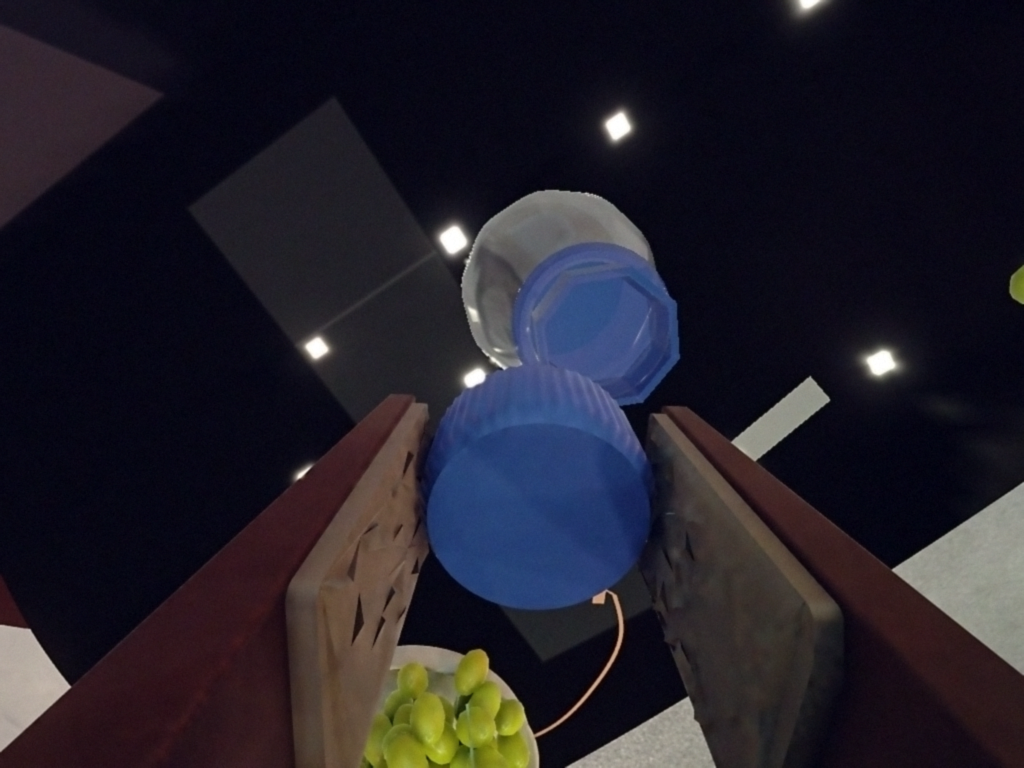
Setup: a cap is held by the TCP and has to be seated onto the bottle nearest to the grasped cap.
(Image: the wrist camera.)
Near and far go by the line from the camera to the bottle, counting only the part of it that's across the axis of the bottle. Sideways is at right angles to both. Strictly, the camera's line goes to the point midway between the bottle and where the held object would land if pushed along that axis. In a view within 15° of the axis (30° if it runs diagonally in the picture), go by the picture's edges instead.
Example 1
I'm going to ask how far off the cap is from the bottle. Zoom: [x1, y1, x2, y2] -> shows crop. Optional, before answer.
[260, 110, 800, 650]
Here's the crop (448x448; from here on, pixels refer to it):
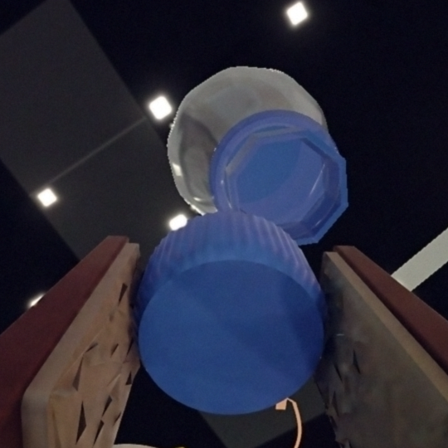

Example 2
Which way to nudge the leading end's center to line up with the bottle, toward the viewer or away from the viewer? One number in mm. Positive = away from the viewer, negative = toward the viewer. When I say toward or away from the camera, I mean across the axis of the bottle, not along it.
-9.0

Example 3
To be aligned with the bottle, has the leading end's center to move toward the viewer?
Yes

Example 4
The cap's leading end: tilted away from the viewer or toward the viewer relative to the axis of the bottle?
Toward

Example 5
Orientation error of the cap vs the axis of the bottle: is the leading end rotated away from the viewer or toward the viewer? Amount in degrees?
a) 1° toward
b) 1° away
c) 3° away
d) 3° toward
d

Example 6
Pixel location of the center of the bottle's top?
[289, 192]

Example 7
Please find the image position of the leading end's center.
[226, 288]

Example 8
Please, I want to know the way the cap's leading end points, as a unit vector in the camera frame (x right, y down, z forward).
[0.01, -0.35, 0.94]

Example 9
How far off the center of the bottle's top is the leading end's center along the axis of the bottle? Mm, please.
11.9 mm
